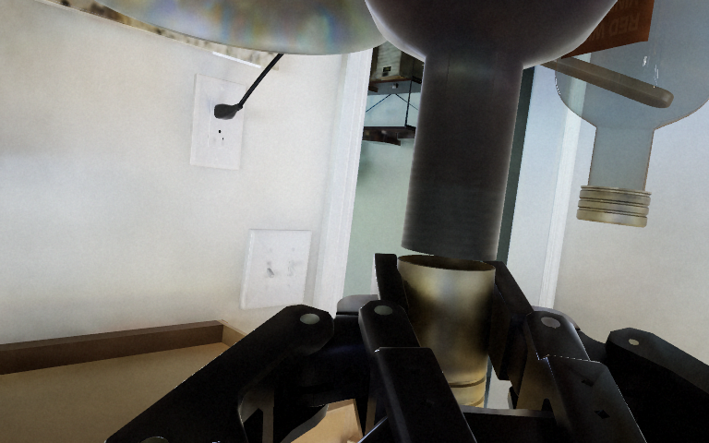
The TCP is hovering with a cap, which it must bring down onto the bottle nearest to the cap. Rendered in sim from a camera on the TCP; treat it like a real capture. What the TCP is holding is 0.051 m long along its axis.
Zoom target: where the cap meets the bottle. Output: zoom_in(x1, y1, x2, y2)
zoom_in(320, 190, 510, 380)
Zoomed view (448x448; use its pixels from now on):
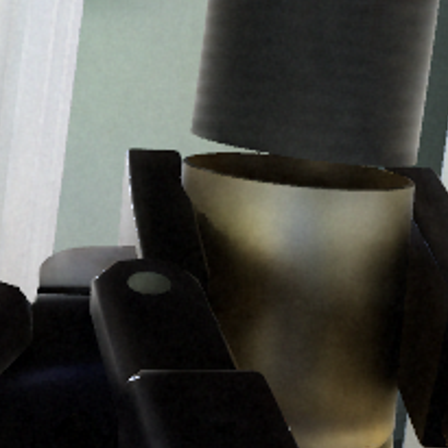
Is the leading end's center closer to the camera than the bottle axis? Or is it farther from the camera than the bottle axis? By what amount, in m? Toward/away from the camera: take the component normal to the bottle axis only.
Unclear from this view: somewhere between 0.003 m closer and 0.009 m farther. A closer look or another angle would help.
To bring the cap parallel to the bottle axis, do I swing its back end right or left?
left
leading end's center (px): [297, 168]
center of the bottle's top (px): [301, 145]
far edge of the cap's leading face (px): [298, 155]
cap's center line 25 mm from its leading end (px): [279, 354]
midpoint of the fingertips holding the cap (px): [270, 221]
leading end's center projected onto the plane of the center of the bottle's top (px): [300, 144]
